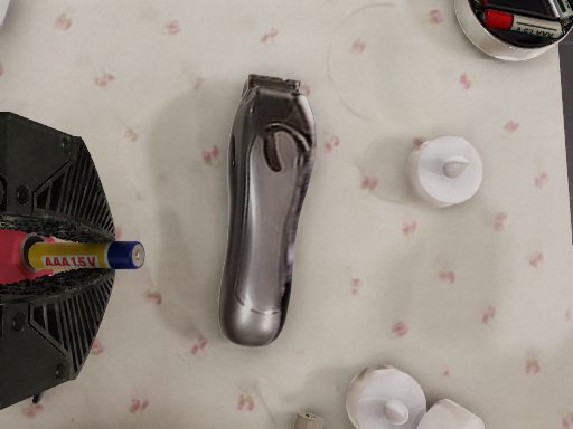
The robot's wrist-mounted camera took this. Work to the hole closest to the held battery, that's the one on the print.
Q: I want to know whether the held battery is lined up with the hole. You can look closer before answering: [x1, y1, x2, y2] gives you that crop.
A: [0, 170, 140, 310]
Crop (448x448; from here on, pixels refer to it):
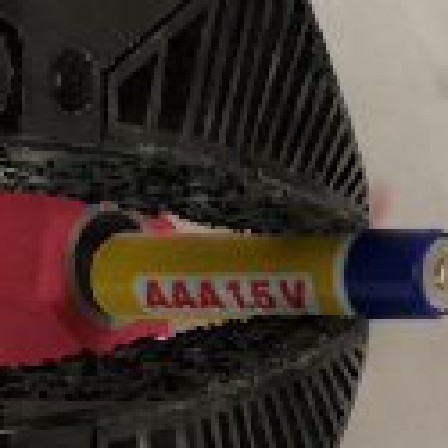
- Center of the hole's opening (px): (113, 263)
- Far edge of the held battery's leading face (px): (148, 273)
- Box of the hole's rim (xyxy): [74, 210, 151, 316]
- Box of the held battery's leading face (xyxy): [86, 232, 148, 319]
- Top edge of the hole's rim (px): (110, 210)
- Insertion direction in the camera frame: [-0.96, 0.09, 0.28]
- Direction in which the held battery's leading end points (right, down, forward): [-0.96, 0.03, 0.29]
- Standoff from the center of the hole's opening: 3.9 mm
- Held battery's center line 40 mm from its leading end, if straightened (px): (414, 252)
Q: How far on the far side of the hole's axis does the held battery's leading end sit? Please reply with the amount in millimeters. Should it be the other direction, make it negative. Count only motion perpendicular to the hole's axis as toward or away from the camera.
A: -3.9
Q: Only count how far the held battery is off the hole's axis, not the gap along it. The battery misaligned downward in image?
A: Yes
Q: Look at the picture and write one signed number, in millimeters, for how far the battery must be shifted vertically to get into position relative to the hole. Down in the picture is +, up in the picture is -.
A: -1.4 mm
